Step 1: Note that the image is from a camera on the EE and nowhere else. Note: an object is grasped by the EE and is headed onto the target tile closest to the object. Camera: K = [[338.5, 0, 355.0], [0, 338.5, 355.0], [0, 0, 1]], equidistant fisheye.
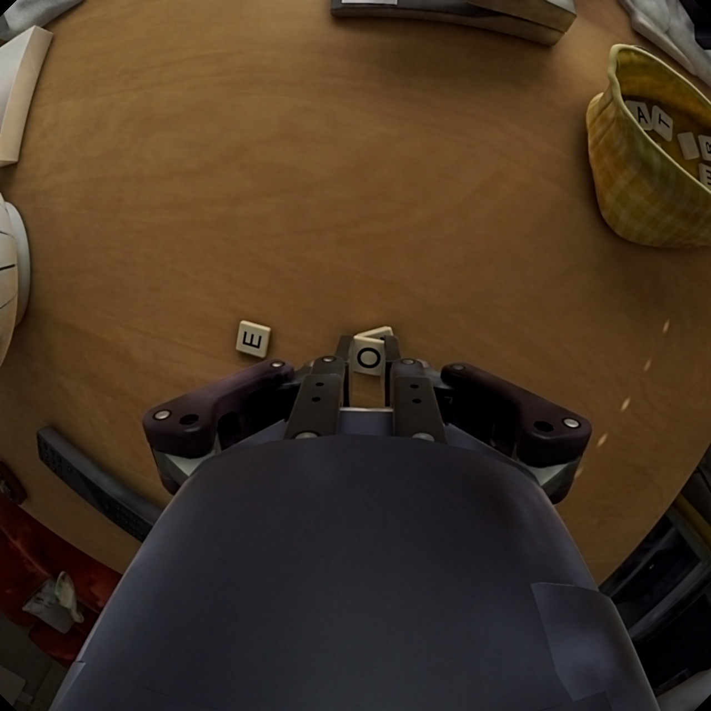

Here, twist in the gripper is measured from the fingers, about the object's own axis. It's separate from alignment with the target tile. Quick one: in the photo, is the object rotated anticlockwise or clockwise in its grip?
It's rotated clockwise in its grip.

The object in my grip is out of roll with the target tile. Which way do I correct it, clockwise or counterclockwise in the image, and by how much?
Counterclockwise, by 27°.

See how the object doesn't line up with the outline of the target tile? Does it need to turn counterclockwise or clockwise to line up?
counterclockwise

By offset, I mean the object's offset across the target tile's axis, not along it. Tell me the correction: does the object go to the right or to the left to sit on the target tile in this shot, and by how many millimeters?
To the right, 5.3 millimeters

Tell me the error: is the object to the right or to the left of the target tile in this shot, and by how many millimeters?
To the left, 5.3 millimeters

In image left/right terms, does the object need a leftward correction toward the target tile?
No
